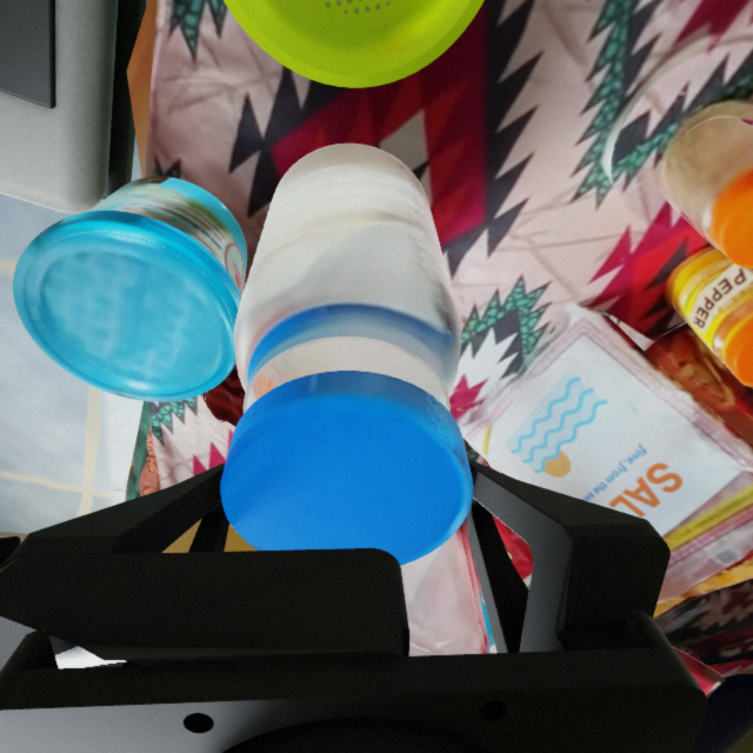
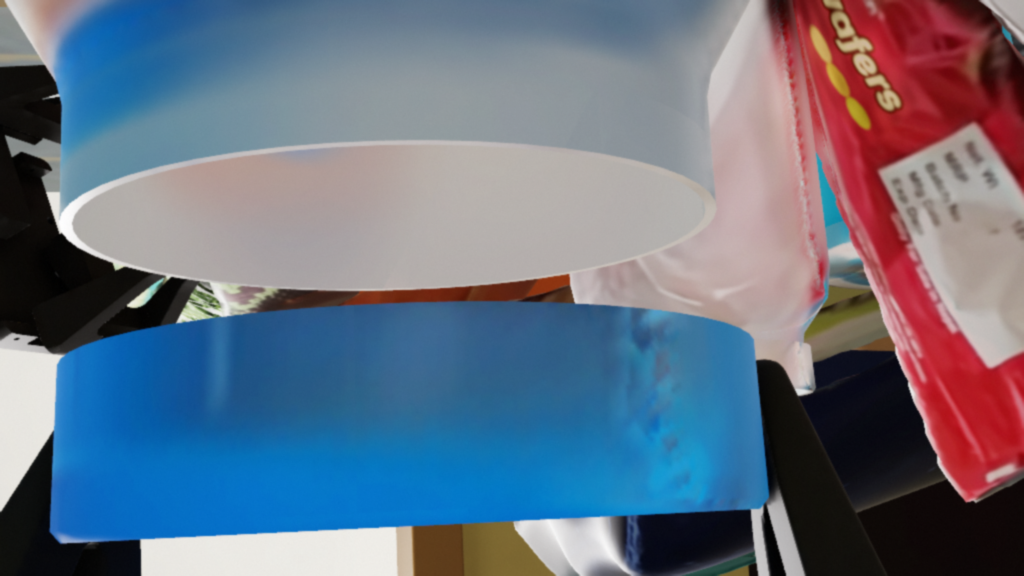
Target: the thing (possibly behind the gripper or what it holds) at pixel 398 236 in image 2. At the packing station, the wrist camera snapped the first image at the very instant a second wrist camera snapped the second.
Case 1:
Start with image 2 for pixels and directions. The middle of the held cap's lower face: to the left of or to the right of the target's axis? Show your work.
Leading end at [416, 369], target at [398, 236]
Gap along the axis ≈ 14.8 mm
Pushed straight on, it lands at [412, 246]
Its miss has a component of 12.8 px to the right
Scale that way ≈ 8.55 px/mm
Offset = 12.8 / 8.55 = 1.5 mm
So: right
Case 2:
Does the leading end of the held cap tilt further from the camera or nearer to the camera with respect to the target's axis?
further
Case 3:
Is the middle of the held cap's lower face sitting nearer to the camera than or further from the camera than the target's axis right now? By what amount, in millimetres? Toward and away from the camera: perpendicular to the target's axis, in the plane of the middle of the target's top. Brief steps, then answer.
Image 2: leading end at [416, 369], target at [398, 236]
Image 1: leading end at [348, 462], target at [347, 419]
Let g be the gap along the axis, d the offset away from image 2's camera, and s the offset to the right in image 2
s ≈ 1.5 mm
In image 2 it looks 15.6 mm out along the axis: 0.98 g + 0.22 d = 15.6
In image 1 it looks 14.5 mm out along the axis: 0.71 g + 0.69 d + 0.12 s = 14.5
Solving: g = 14.6 mm, d = 5.7 mm
So: further, 5.7 mm
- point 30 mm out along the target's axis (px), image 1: [346, 488]
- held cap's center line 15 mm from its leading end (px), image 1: [348, 498]
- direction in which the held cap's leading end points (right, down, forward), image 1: [-0.03, -0.62, 0.79]
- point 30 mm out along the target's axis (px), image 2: [407, 502]
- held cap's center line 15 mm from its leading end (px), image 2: [420, 498]
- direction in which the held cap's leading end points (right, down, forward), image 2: [-0.05, -0.98, 0.21]
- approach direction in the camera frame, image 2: [-0.05, -0.98, 0.17]
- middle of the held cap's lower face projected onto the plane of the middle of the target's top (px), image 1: [349, 430]
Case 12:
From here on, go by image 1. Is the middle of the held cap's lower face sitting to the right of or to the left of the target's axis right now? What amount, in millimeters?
right, 0.6 mm
